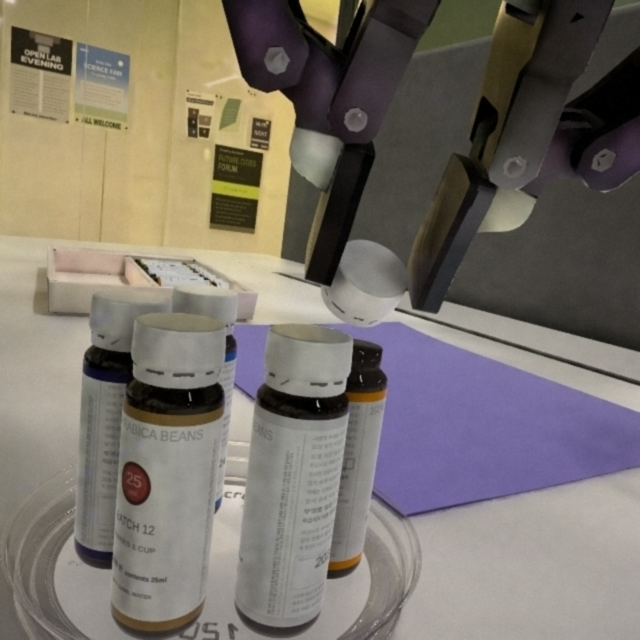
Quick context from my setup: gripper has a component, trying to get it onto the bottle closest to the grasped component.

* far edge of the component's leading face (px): (365, 277)
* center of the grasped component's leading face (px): (354, 298)
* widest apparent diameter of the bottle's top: 61 px
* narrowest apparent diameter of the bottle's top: 13 px

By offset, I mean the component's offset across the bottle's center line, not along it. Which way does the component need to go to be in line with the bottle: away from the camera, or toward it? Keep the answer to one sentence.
It needs to go away from the camera.

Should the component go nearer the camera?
No
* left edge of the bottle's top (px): (321, 340)
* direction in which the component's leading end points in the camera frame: [-0.34, 0.60, 0.73]
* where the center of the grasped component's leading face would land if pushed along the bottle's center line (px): (347, 347)
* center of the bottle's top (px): (352, 344)

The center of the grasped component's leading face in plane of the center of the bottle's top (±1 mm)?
no
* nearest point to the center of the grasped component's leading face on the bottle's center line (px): (358, 297)

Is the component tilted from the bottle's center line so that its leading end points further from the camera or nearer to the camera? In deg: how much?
further, 38°

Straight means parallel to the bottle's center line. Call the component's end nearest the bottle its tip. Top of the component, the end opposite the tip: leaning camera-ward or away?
Camera-ward

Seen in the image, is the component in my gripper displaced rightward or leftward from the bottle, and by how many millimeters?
Leftward, 1 mm

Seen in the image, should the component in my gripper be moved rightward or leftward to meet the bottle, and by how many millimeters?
Rightward, 1 mm
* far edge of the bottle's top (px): (352, 338)
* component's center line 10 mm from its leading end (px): (368, 275)
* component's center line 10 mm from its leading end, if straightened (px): (359, 263)
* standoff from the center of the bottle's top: 14 mm
